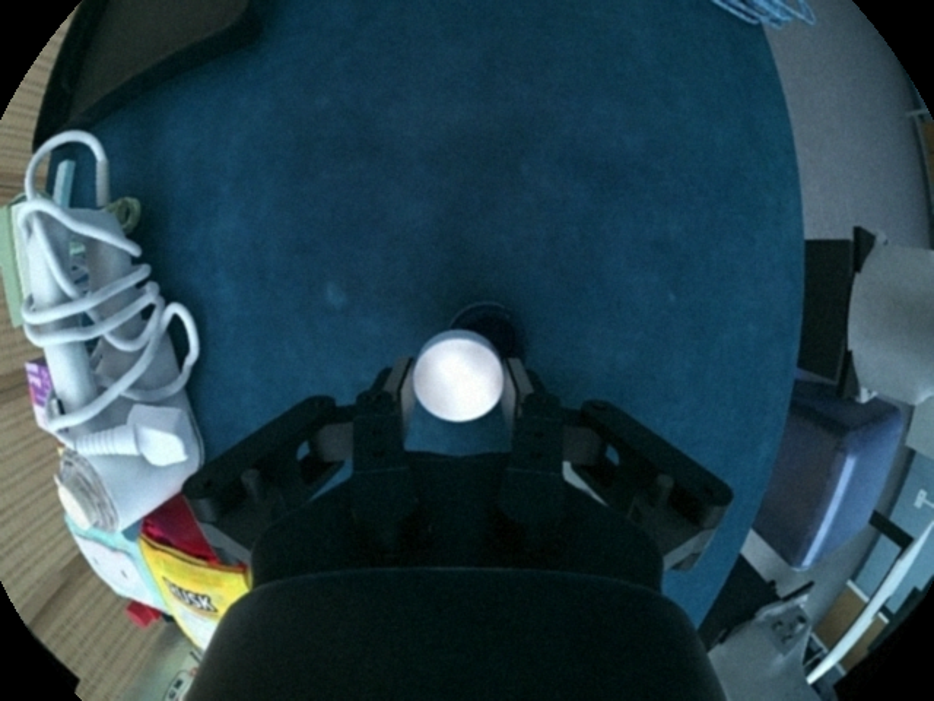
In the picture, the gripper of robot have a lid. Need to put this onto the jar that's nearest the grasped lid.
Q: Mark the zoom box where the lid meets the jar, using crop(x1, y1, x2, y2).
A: crop(360, 260, 570, 470)
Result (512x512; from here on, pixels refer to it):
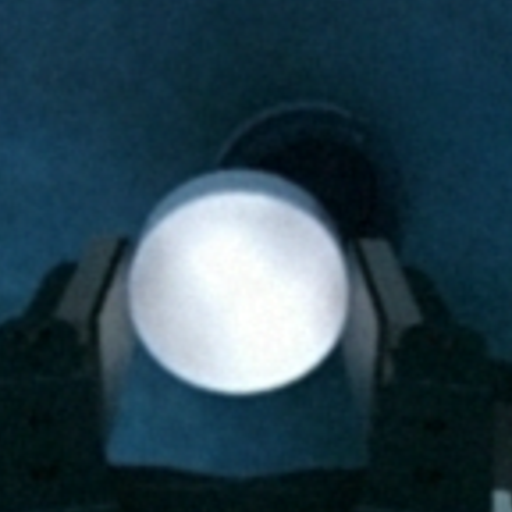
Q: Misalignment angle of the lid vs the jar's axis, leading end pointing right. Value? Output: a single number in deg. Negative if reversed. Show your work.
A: Leading end at (239, 271)
10 mm back along its center line: (239, 292)
If it were straight, that would be at (240, 286)
The difference has a component of 0.8 px left
At about 5.6 px/mm, that's 0.8 / 5.6 = 0.1 mm
Its tail end leans asin(0.1 / 10) = 1° that way, so its leading end points right
Final answer: 1
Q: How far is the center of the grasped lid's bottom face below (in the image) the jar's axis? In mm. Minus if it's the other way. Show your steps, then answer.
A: Leading end at (239, 271), jar at (315, 221)
Gap along the axis ≈ 3.6 mm
Pushed straight on, it lands at (239, 266)
Its miss has a component of 44.6 px down in the image
Scale that way ≈ 5.06 px/mm
Offset = 44.6 / 5.06 = 8.8 mm
Final answer: 8.8
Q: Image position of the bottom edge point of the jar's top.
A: (313, 311)
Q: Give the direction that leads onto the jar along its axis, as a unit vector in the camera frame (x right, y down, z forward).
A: [-0.03, -0.21, 0.98]
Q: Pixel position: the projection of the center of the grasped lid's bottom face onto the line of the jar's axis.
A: (316, 225)
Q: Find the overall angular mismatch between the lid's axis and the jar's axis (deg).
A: 7°
